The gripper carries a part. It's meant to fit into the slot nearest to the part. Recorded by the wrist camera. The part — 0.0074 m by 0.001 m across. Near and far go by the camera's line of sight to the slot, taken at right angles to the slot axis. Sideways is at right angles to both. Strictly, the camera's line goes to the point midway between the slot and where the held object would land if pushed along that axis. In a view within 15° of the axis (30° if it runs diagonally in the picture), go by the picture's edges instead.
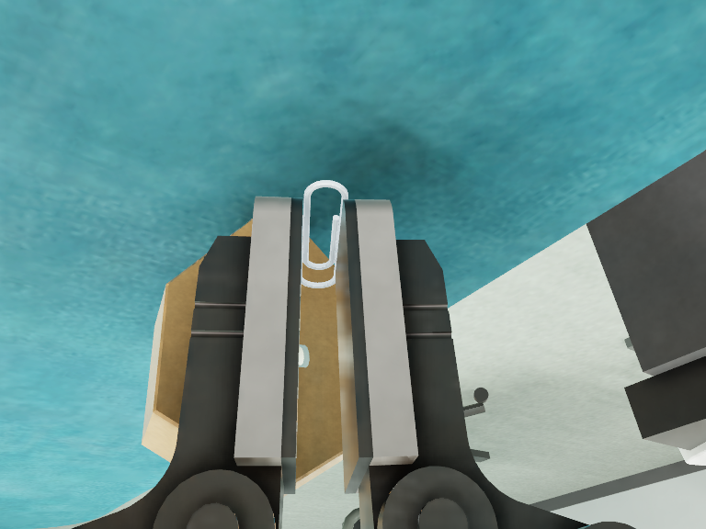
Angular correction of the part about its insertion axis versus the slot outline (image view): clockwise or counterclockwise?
counterclockwise
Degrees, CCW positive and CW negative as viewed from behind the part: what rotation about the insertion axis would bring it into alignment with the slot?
4°
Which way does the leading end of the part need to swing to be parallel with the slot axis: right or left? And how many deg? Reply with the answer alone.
15 degrees left
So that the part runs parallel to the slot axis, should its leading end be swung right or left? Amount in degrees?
15 degrees left
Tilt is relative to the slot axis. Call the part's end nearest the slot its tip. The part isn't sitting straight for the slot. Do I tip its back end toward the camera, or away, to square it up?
Away
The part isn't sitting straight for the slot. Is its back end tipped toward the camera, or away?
Toward
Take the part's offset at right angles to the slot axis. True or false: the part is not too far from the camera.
False
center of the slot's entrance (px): (279, 353)
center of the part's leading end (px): (317, 287)
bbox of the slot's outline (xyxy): [254, 342, 303, 364]
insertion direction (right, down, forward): [-0.38, 0.54, 0.75]
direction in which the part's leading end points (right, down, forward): [-0.08, 0.56, 0.83]
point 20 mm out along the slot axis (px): (310, 306)
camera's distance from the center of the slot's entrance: 12.5 cm
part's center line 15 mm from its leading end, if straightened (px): (348, 238)
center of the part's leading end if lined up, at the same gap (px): (317, 296)
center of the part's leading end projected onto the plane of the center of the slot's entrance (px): (279, 345)
